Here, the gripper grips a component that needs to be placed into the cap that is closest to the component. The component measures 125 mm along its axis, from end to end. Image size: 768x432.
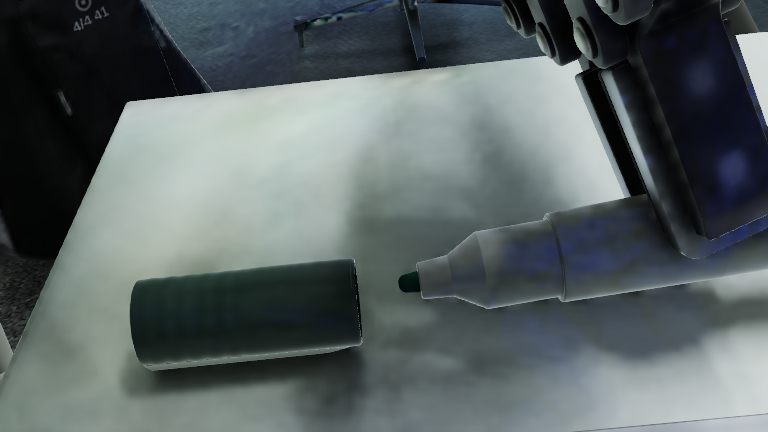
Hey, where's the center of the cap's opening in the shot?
(358, 301)
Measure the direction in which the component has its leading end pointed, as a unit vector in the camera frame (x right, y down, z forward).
[-0.99, 0.17, 0.01]
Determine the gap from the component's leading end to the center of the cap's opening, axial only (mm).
8 mm
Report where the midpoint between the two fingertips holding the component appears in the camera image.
(713, 225)
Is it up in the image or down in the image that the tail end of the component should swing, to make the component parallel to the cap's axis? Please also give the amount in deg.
down, 4.0 deg
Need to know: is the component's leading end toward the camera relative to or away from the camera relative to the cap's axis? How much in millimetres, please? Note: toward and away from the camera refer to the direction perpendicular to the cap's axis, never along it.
Hard to tell from this view: probably between 20 mm toward and 3 mm away. I'd look again from closer, or from another side.
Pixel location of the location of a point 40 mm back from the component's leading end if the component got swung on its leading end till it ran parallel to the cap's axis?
(605, 263)
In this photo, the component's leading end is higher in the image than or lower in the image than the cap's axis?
higher
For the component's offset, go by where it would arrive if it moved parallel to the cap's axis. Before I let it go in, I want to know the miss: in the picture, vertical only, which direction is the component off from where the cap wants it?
Up
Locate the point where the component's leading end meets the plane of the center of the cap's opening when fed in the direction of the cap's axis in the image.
(356, 288)
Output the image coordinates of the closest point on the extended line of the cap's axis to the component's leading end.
(399, 296)
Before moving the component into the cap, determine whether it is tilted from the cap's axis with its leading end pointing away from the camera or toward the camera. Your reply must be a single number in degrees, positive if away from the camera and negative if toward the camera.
+1.1
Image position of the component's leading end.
(398, 284)
